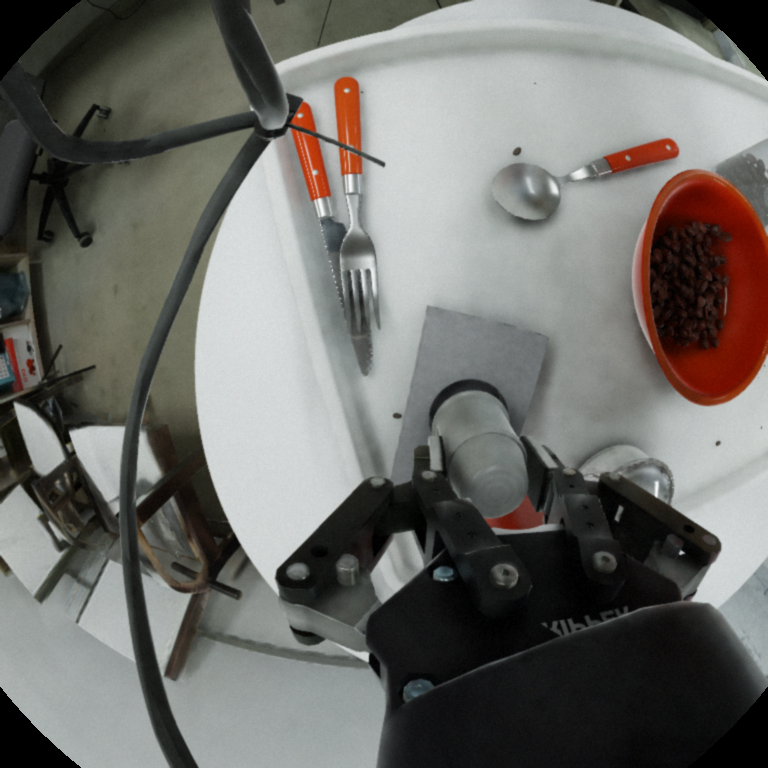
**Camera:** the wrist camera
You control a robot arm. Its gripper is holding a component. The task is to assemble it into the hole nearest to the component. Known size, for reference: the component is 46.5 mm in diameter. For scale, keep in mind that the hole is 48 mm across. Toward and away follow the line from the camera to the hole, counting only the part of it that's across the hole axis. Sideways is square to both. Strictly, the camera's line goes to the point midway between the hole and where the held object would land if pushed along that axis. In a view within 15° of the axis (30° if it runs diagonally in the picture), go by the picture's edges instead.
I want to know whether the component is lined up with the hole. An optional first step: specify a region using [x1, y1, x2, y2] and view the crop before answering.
[380, 340, 570, 530]
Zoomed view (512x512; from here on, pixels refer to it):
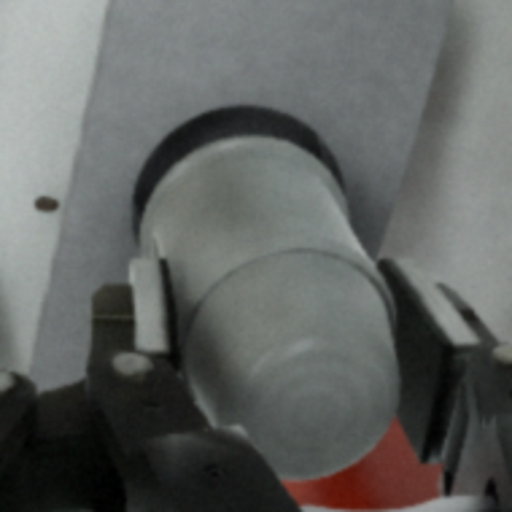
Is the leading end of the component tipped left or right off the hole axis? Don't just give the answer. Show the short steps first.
Leading end at [244, 236]
50 mm back along its center line: [288, 347]
If it were straight, that would be at [281, 350]
The difference has a component of 7.9 px right
At about 5.93 px/mm, that's 7.9 / 5.93 = 1.3 mm
Its tail end leans asin(1.3 / 50) = 1° that way, so its leading end points left
Final answer: left
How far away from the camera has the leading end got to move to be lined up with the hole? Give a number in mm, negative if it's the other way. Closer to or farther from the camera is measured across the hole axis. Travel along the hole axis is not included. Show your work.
Leading end at [244, 236], hole at [240, 211]
Gap along the axis ≈ 3.2 mm
Pushed straight in, it lands at [243, 230]
Its miss has a component of 18.7 px away from the camera
Scale that way ≈ 4.15 px/mm
Offset = 18.7 / 4.15 = 4.5 mm
Final answer: -4.5
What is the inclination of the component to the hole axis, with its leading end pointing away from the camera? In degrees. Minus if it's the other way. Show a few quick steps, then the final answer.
Leading end at [244, 236]
50 mm back along its center line: [288, 347]
If it were straight, that would be at [281, 350]
The difference has a component of 1.1 px toward the camera
At about 4.99 px/mm, that's 1.1 / 4.99 = 0.2 mm
Its tail end leans asin(0.2 / 50) = 0° that way
Final answer: 0
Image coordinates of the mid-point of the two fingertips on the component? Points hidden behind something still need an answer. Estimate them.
[267, 306]
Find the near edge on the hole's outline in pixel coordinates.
[206, 112]
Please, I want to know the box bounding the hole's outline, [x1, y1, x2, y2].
[131, 105, 345, 309]
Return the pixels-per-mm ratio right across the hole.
4.5
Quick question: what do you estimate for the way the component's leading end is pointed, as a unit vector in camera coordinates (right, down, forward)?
[0.09, -0.25, 0.96]
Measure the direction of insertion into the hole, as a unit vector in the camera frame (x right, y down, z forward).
[0.11, -0.27, 0.96]
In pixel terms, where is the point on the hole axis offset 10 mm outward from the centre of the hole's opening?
[245, 229]
